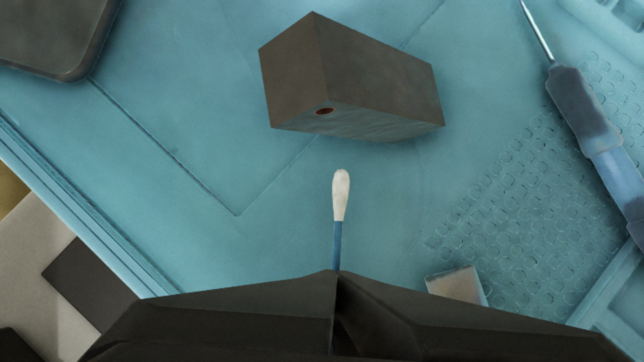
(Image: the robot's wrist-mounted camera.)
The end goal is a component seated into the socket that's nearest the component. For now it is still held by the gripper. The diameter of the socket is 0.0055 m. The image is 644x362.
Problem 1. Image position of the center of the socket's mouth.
(324,111)

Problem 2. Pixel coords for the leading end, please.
(341,169)

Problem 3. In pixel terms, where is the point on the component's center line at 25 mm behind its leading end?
(336,260)

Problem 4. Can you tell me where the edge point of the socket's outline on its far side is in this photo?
(325,114)

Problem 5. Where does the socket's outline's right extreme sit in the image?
(334,109)

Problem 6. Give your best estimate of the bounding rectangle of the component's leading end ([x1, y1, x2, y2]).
[334, 167, 349, 170]

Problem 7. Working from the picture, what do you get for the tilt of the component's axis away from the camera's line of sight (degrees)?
78 degrees

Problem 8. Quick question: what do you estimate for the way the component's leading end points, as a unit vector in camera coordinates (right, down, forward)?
[0.07, -0.98, 0.17]

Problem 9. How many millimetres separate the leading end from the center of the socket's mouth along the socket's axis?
18 mm

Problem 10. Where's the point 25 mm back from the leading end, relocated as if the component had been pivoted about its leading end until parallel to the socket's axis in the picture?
(359,259)

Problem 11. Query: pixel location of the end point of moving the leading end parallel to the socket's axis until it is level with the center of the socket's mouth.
(330,107)

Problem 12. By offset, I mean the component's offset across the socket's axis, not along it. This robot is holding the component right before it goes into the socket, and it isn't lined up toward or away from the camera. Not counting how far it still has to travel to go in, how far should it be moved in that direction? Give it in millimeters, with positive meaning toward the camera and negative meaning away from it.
-2 mm

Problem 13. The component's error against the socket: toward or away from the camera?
Toward

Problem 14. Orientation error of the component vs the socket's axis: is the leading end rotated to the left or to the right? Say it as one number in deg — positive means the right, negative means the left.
14

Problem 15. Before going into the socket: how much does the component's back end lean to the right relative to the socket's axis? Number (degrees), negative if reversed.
-14

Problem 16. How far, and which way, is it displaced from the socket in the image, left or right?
2 mm right

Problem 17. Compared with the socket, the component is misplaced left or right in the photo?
Right
